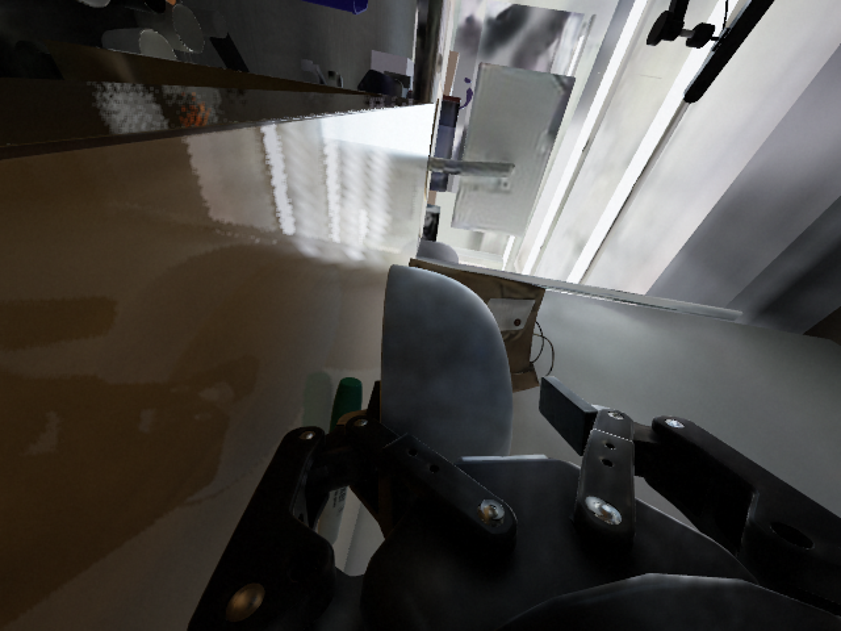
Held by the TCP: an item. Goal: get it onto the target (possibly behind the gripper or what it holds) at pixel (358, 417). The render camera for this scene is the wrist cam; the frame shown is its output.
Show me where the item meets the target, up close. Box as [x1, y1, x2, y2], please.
[90, 150, 540, 600]
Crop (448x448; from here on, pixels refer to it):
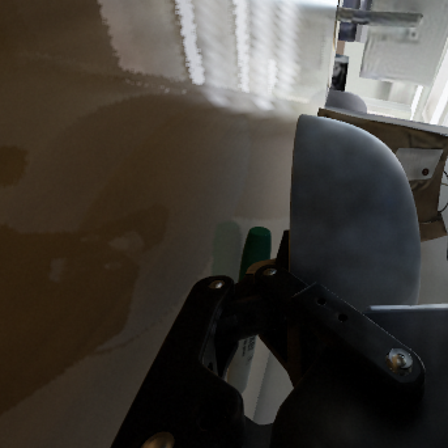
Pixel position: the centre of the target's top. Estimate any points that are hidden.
[267, 266]
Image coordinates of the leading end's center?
[303, 236]
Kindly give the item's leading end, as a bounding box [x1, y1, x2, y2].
[287, 114, 308, 396]
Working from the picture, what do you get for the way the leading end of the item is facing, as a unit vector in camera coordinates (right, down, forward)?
[-1.00, 0.01, -0.03]
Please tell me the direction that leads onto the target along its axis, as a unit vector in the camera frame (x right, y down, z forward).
[-0.98, -0.18, 0.02]
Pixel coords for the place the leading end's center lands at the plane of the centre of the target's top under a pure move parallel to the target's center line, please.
[274, 231]
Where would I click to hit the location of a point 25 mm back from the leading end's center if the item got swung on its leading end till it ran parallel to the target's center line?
[336, 243]
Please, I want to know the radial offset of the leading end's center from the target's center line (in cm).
2.50
